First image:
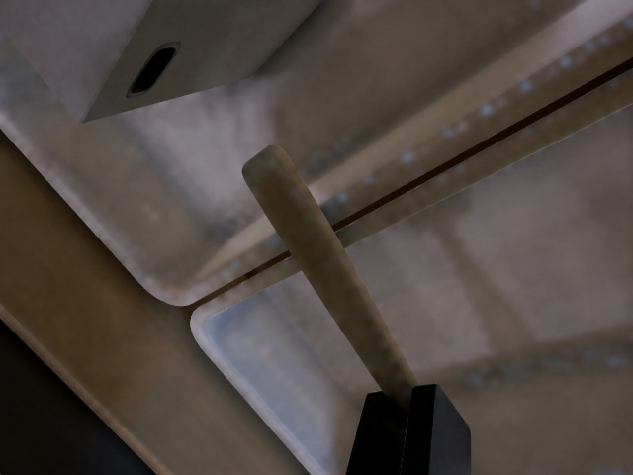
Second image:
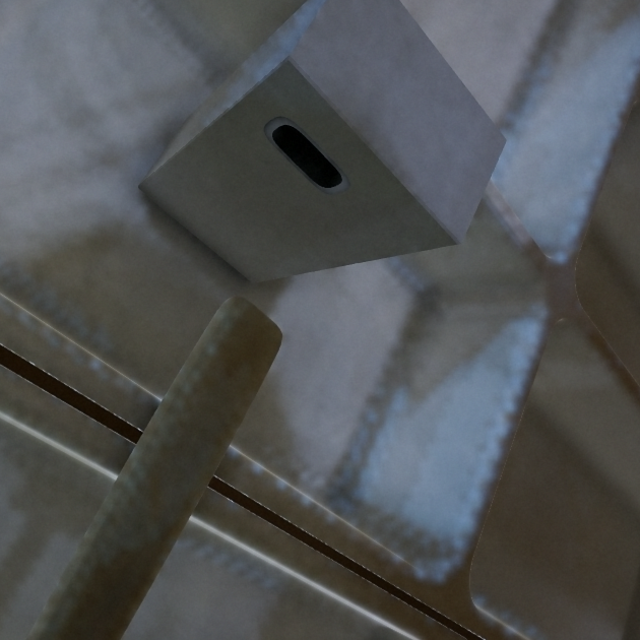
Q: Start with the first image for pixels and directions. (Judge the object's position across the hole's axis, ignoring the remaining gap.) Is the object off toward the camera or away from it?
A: toward
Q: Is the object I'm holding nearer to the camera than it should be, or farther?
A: It's nearer than it should be.
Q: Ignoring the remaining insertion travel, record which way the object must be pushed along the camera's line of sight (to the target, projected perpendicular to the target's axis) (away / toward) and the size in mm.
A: Away, 4 mm
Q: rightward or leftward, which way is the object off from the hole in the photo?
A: rightward
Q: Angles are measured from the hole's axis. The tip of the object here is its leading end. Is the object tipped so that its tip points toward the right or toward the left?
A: Its tip points toward the right.
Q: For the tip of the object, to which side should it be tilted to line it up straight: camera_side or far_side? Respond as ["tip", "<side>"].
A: ["tip", "camera_side"]
